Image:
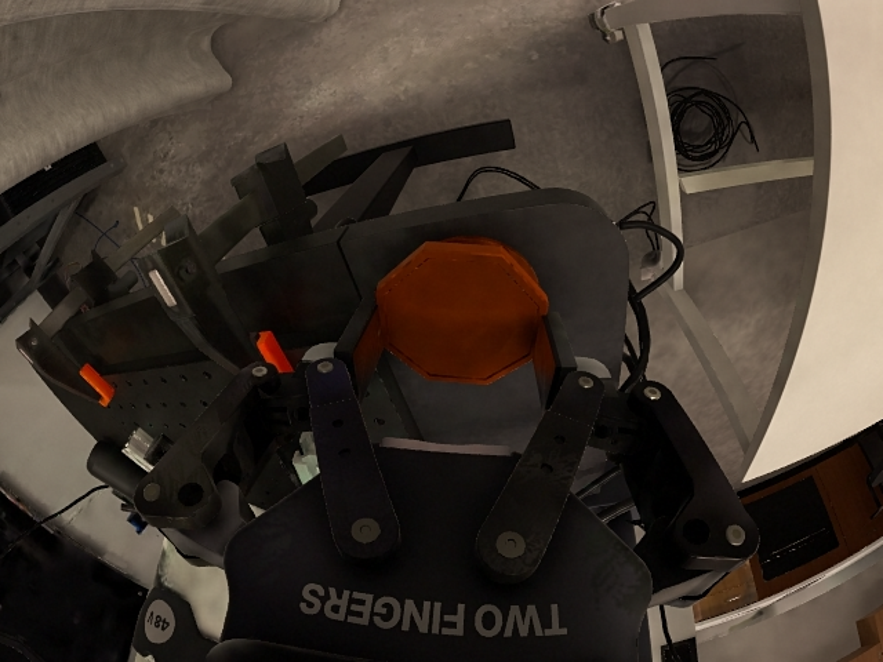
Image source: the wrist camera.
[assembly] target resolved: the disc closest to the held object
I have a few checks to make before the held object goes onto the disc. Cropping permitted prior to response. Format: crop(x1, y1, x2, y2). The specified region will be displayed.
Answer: crop(290, 140, 600, 450)
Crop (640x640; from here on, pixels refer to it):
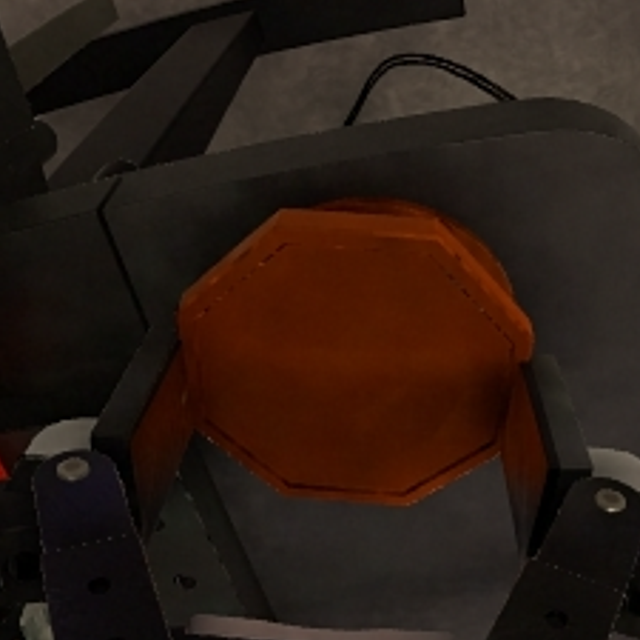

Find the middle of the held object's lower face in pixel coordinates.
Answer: (353, 362)

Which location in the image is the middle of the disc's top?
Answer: (371, 338)

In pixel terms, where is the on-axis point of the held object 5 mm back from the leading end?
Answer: (351, 378)

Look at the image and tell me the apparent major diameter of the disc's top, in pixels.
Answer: 292

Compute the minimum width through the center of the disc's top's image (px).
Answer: 241

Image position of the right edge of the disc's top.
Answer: (517, 346)

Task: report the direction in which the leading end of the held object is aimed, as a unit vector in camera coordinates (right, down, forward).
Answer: [0.09, -0.63, 0.77]

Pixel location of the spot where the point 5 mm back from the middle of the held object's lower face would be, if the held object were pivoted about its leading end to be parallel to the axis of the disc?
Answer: (352, 378)

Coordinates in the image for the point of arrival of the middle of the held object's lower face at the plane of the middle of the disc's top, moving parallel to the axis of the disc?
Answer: (357, 291)

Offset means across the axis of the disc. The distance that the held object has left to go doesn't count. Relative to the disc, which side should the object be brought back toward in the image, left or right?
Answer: Right

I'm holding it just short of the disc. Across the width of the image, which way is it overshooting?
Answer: To the left.

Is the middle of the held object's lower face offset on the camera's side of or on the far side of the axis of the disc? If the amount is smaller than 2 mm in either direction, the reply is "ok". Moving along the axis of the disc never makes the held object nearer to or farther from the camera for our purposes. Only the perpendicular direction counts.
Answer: Camera's side

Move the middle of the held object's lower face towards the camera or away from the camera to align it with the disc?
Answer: Away

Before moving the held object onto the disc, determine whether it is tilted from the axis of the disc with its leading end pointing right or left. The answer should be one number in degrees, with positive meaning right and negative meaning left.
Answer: +1

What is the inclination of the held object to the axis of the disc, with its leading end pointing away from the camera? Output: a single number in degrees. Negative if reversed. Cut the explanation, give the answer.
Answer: 0
